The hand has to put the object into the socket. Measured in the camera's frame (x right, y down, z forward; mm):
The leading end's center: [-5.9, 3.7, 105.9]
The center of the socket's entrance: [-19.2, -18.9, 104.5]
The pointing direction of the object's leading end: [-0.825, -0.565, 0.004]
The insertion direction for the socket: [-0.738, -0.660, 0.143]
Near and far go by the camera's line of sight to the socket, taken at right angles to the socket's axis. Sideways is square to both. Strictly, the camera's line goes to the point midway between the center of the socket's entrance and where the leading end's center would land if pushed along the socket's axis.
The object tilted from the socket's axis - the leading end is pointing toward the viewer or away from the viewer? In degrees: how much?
8° toward

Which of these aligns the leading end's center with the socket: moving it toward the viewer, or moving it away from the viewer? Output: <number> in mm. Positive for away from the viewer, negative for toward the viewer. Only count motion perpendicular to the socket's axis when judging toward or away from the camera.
-5

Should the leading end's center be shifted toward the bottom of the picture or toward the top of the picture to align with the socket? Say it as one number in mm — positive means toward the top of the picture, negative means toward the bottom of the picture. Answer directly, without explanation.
8

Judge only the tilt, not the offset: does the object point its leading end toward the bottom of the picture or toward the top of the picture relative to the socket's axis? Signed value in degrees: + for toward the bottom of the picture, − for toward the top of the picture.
8
